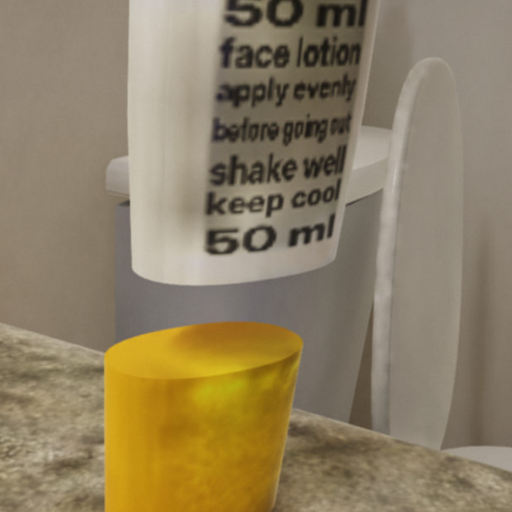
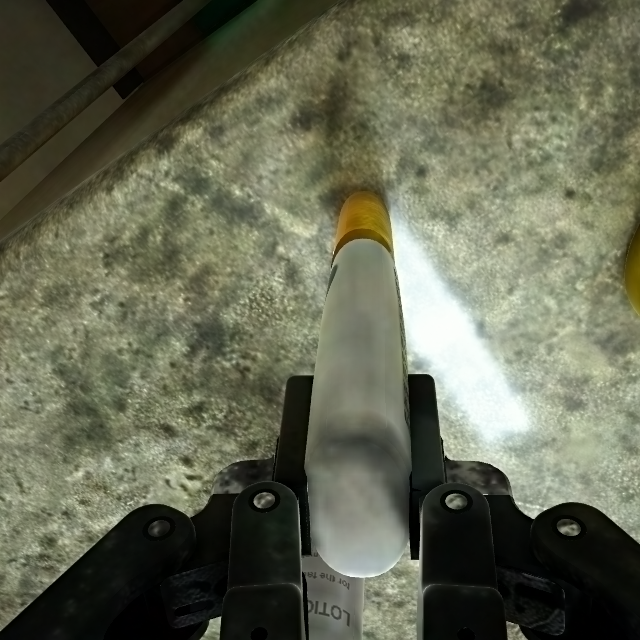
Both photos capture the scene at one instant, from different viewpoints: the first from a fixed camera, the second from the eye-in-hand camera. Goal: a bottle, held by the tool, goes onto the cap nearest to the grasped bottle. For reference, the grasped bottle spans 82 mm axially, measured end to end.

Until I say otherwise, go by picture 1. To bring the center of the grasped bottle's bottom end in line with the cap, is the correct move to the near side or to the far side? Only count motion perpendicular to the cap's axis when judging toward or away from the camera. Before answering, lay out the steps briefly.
Picture 1: leading end at [236, 260], cap at [206, 347]
Picture 2: leading end at [364, 299], cap at [363, 286]
Let g be the gap along the axis, d the offset away from picture 1's camera, and s the offset to the right in picture 1
s ≈ 3.7 mm
In picture 1 it looks 15.4 mm out along the axis: 0.92 g + 0.4 d - 0.01 s = 15.4
In picture 2 it looks 0.4 mm across the axis (right is positive): -0.83 d + 0.55 s = 0.4
Solving: g = 15.9 mm, d = 2.0 mm
=> near side

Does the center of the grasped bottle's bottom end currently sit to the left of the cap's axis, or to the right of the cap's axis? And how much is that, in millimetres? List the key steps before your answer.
Leading end at [236, 260], cap at [206, 347]
Gap along the axis ≈ 15.9 mm
Pushed straight on, it lands at [228, 345]
Its miss has a component of 21.3 px right
Scale that way ≈ 5.7 px/mm
Offset = 21.3 / 5.7 = 3.7 mm
=> right, 3.7 mm

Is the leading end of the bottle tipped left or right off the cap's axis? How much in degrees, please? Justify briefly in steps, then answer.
Leading end at [236, 260]
30 mm back along its center line: [252, 80]
If it were straight, that would be at [254, 80]
The difference has a component of 2.4 px left
At about 6.4 px/mm, that's 2.4 / 6.4 = 0.4 mm
Its rear end leans asin(0.4 / 30) = 1° that way, so its leading end points right
=> right, 1°

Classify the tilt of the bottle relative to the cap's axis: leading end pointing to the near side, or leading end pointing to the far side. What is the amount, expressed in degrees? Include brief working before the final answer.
If it were straight, the bottle would be seen about 73° from end-on
It's seen about 72° from end-on
Its rear end leans 73 - 72 = 1° to the near side, so its leading end points to the far side
=> far side, 1°
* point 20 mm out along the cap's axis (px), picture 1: [216, 239]
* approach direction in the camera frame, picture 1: [-0.03, 0.94, 0.35]
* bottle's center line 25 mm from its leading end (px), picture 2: [363, 348]
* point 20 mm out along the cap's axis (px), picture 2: [362, 319]
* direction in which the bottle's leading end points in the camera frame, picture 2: [0.06, -0.53, 0.85]
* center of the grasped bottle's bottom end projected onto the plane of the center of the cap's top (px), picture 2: [365, 274]

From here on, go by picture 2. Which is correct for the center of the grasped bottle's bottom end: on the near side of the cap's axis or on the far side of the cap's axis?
near side

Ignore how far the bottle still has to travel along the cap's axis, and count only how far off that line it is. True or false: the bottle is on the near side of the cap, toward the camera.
True
